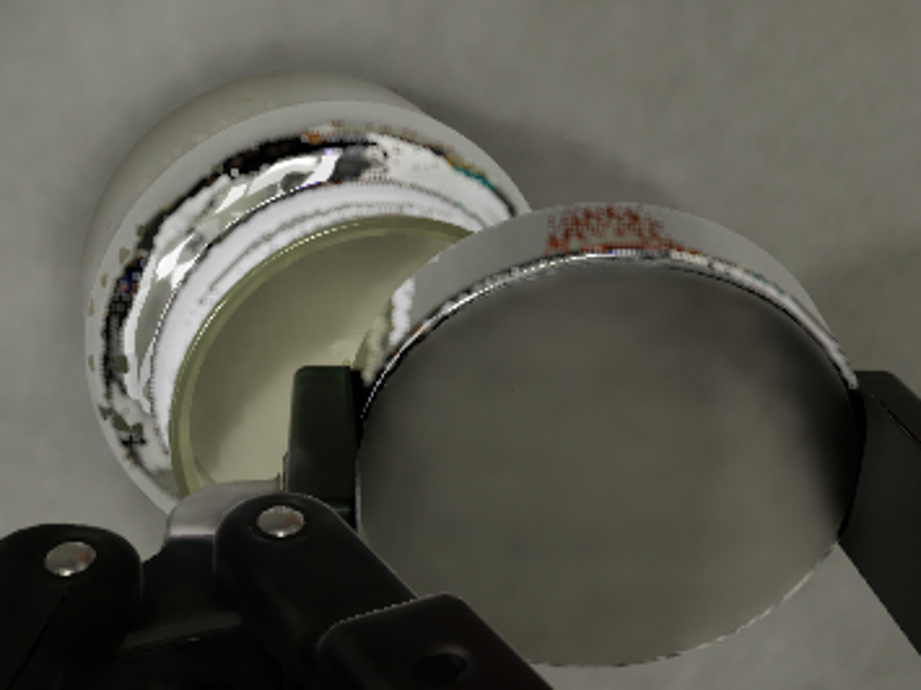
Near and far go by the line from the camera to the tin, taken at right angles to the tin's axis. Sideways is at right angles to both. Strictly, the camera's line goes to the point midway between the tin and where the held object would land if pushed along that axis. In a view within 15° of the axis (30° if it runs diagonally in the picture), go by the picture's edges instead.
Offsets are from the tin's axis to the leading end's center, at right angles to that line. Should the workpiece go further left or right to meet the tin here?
left
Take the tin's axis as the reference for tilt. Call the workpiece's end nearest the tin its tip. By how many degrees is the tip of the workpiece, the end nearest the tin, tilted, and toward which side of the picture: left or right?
18° to the right
